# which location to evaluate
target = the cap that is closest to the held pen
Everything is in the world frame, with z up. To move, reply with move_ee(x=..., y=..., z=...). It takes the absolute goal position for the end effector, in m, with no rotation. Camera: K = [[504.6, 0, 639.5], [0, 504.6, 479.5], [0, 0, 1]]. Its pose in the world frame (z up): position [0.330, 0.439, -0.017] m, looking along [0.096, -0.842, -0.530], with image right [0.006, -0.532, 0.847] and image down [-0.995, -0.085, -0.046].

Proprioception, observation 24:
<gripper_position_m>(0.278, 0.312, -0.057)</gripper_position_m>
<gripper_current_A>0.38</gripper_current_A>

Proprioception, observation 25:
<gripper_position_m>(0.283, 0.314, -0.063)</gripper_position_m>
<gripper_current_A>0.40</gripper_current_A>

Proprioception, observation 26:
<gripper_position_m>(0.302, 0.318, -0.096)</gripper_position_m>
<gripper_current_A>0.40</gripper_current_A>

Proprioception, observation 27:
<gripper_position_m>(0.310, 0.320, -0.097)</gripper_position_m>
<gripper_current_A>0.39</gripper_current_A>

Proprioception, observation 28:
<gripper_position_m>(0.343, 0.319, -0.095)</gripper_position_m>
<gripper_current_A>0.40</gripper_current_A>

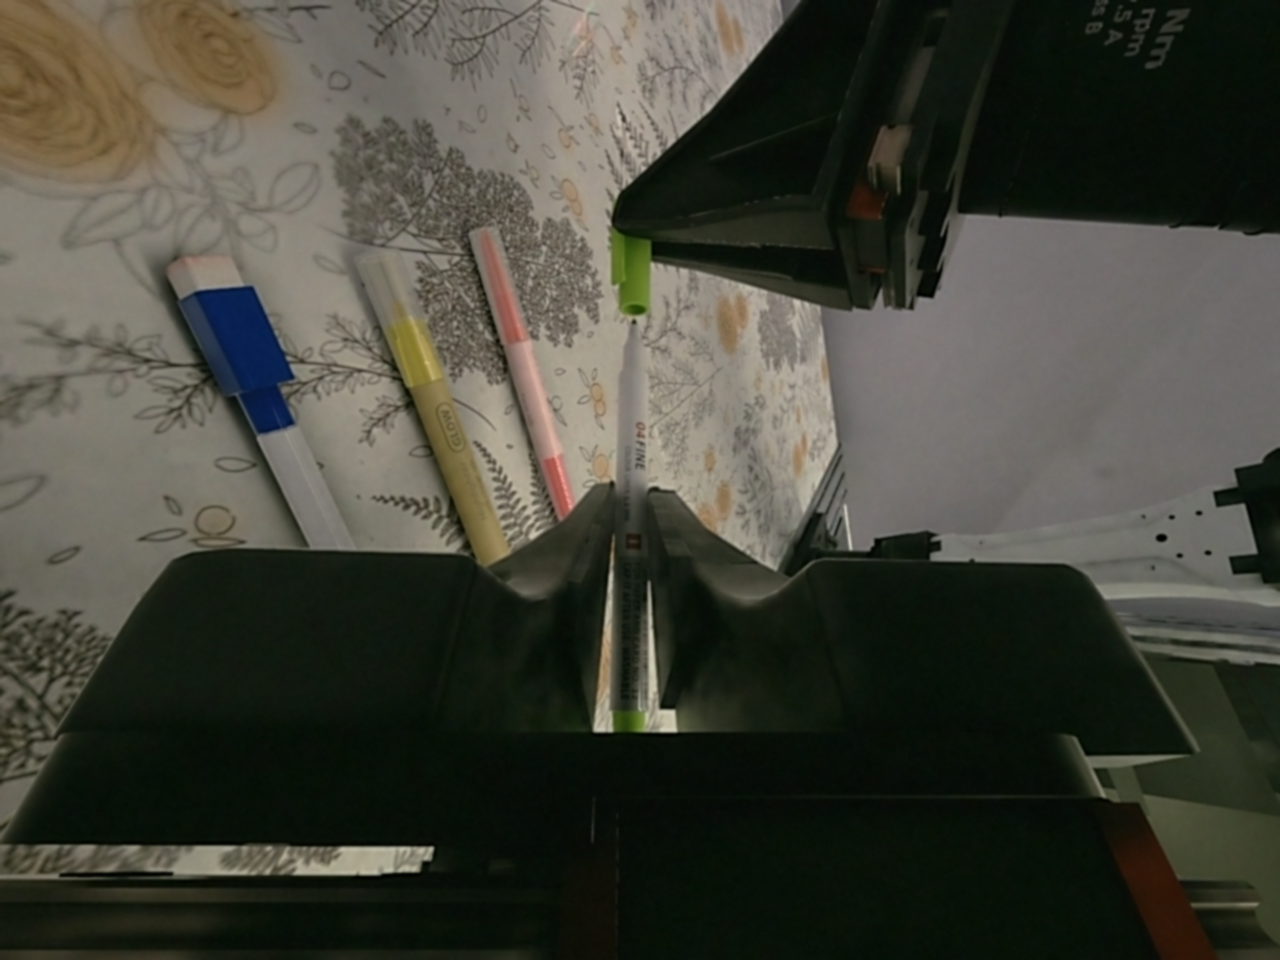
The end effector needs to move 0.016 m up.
move_ee(x=0.343, y=0.319, z=-0.079)
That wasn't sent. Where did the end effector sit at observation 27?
(0.310, 0.320, -0.097)
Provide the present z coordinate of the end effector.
-0.095
